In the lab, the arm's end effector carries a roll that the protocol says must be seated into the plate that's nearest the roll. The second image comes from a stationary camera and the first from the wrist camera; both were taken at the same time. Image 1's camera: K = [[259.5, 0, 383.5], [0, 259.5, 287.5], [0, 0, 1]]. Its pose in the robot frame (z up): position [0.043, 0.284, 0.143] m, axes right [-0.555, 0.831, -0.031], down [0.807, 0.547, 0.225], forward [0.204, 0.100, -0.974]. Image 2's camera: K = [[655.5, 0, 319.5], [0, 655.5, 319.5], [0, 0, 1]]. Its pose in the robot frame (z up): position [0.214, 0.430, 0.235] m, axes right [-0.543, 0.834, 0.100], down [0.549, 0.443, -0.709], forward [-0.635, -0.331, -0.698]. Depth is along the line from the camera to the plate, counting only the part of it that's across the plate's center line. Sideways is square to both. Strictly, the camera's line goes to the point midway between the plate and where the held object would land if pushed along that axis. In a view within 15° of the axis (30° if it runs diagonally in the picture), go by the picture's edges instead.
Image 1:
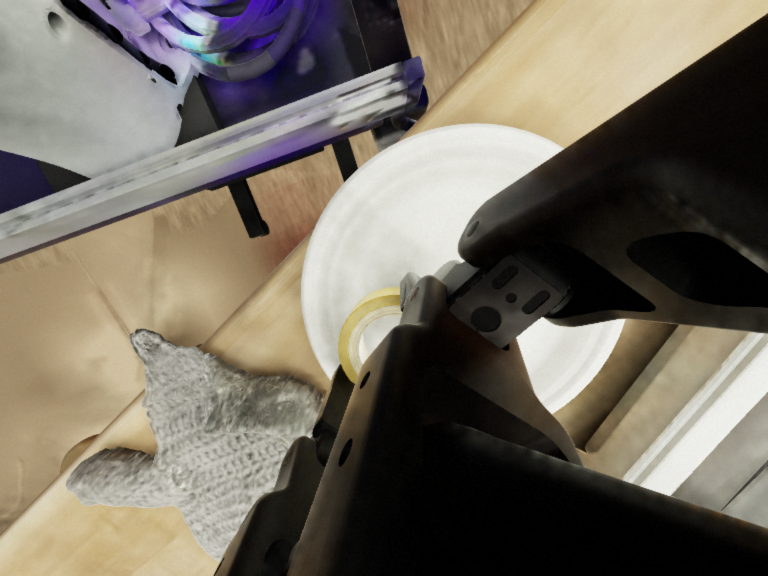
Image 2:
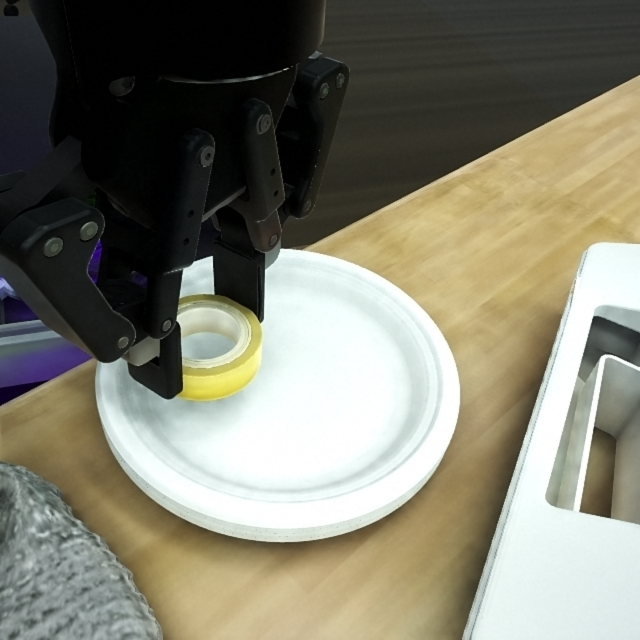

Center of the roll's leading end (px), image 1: [395, 336]
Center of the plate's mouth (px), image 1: [463, 306]
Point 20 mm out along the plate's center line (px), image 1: [477, 321]
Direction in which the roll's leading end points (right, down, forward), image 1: [0.04, -0.22, 0.98]
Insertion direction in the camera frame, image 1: [0.03, -0.22, 0.97]
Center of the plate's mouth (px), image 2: [283, 357]
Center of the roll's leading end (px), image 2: [204, 357]
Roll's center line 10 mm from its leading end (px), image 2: [204, 340]
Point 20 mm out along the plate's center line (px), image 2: [286, 324]
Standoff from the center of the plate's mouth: 9.2 mm
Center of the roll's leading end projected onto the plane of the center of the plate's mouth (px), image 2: [205, 372]
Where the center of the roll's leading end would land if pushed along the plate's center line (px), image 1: [395, 328]
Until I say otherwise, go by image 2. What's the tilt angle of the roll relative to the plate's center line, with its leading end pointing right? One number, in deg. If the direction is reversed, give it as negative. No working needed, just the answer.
1
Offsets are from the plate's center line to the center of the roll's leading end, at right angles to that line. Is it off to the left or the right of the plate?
left
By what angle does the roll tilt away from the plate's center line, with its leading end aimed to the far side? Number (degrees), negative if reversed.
0
